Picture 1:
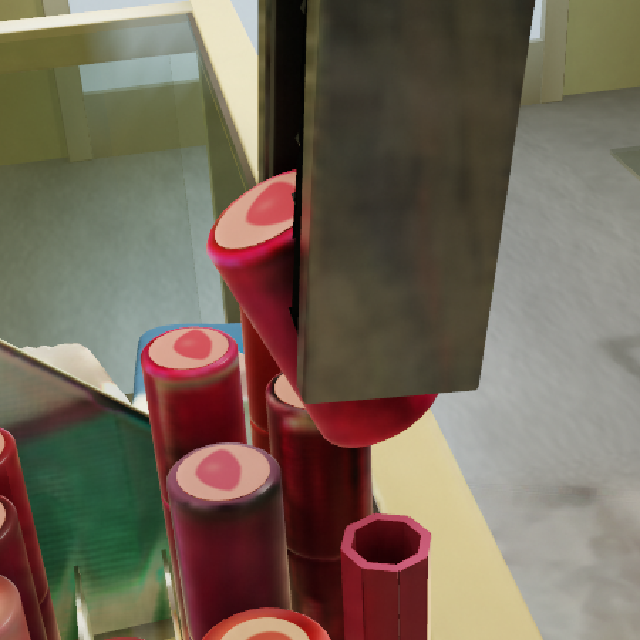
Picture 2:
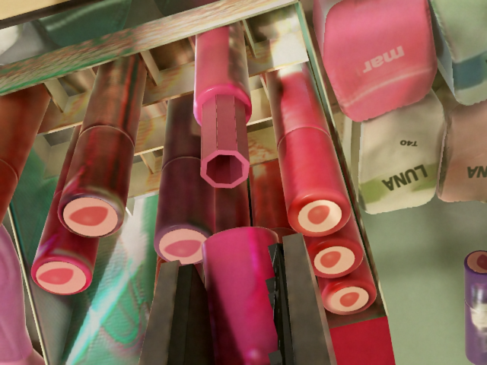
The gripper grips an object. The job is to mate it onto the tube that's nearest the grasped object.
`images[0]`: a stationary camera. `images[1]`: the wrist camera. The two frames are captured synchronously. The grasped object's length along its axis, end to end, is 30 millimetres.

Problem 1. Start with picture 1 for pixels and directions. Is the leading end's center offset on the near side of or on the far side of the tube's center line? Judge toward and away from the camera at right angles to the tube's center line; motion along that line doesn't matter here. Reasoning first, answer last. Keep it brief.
Picture 1: leading end at (380, 400), tube at (385, 540)
Picture 2: leading end at (239, 241), tube at (224, 169)
Let g be the gap along the axis, d the offset away from picture 1's camera, and s the offset to the right in picture 1
s ≈ -0.3 mm
In picture 1 it looks 17.5 mm out along the axis: 0.77 g + 0.64 d = 17.5
In picture 2 it looks 2.6 mm across the axis (right is positive): -1.0 d - 0.03 s = 2.6
Solving: g = 24.9 mm, d = -2.6 mm
So: near side
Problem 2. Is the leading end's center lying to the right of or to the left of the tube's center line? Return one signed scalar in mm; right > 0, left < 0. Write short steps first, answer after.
Leading end at (380, 400), tube at (385, 540)
Gap along the axis ≈ 25.0 mm
Pushed straight on, it lands at (383, 553)
Its miss has a component of 2.2 px left
Scale that way ≈ 7.27 px/mm
Offset = 2.2 / 7.27 = 0.3 mm
So: -0.3
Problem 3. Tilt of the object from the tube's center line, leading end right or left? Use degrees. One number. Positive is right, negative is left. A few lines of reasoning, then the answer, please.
Leading end at (380, 400)
30 mm back along its center line: (269, 210)
If it were straight, that would be at (375, 175)
The difference has a component of 106.2 px left
At about 8.96 px/mm, that's 106.2 / 8.96 = 11.9 mm
Its rear end leans asin(11.9 / 30) = 23° that way, so its leading end points right
So: 23
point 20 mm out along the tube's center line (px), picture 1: (383, 421)
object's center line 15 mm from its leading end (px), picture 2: (249, 308)
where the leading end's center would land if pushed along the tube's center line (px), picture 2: (235, 170)
